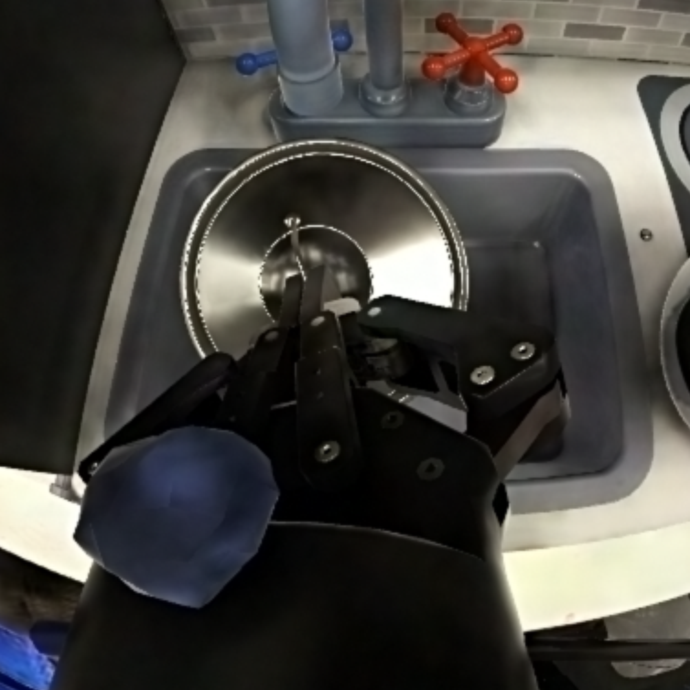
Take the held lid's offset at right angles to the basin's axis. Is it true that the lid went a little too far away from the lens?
Yes
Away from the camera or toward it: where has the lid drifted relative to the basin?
Away from it
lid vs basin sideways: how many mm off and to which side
21.2 mm, left
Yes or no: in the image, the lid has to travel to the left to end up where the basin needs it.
No
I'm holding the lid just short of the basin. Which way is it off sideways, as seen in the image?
Left.
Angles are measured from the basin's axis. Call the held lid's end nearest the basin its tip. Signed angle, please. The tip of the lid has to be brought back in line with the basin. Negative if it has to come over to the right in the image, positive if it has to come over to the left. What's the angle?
8°
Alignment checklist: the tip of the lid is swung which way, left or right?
right
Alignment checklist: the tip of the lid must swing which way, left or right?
left
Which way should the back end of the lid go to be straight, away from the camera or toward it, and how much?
Away from the camera, 20 degrees.
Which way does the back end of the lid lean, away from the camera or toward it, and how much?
Toward the camera, 20 degrees.
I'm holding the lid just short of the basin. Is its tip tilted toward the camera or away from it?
Away from the camera.
